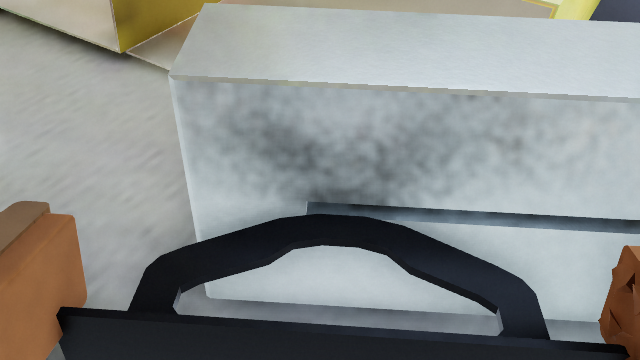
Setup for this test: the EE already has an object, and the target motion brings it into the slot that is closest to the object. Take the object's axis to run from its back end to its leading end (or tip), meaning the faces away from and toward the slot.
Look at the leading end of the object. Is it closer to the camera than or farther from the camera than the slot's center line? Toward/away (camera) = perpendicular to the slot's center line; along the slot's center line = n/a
Closer
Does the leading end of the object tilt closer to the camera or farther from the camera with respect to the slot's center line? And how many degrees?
Farther, 4°
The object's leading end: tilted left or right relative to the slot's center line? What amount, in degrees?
0°
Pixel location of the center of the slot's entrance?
(479, 218)
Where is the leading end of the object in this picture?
(341, 218)
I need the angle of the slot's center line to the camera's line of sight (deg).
46°
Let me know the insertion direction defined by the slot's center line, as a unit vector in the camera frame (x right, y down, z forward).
[0.06, -0.65, 0.76]
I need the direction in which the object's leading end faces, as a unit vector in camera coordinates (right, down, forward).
[0.07, -0.60, 0.80]
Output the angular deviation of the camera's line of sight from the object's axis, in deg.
41°
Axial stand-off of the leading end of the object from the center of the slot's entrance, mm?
2 mm
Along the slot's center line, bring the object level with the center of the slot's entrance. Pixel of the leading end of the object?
(341, 211)
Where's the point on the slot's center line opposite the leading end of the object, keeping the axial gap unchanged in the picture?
(481, 225)
